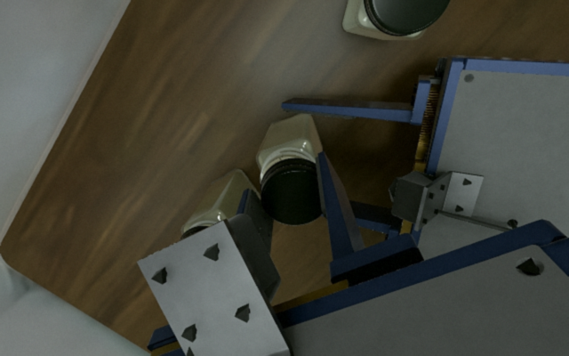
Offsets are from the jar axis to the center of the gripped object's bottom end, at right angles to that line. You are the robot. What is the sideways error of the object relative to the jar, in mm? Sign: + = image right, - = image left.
+3.8 mm
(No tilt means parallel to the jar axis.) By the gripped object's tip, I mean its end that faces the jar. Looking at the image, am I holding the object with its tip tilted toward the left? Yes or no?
Yes
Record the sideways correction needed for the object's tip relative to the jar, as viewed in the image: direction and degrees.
Right, 5.3°
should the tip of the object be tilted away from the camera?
yes
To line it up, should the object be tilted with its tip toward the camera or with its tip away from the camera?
Tilt it 7.5° with its tip away from the camera.
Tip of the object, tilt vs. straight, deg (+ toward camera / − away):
7.5°
